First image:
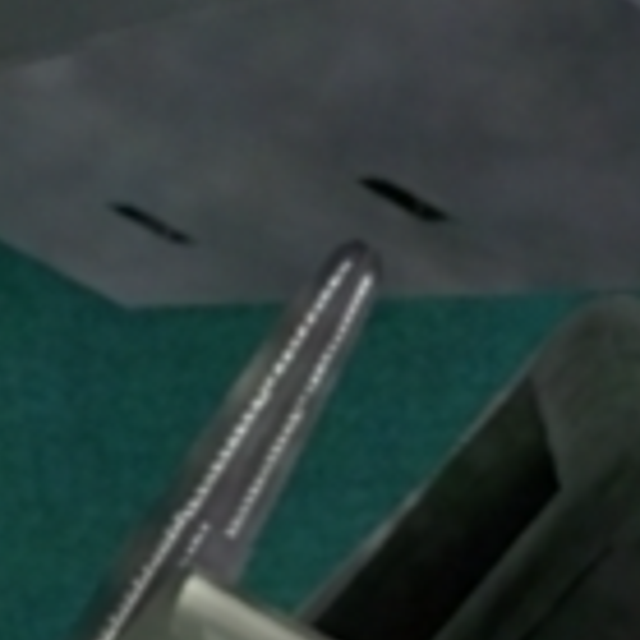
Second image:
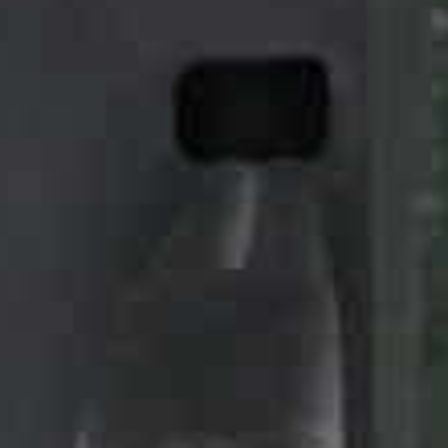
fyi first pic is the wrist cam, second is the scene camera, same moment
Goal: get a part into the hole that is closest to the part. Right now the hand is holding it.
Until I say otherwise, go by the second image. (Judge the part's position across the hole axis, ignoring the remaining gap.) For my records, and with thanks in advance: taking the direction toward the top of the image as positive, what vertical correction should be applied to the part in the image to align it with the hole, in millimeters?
+2.1 mm
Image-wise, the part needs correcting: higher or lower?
Higher
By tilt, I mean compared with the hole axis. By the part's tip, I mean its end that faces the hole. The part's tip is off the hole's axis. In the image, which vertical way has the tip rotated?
Up
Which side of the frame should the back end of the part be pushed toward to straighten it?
Right
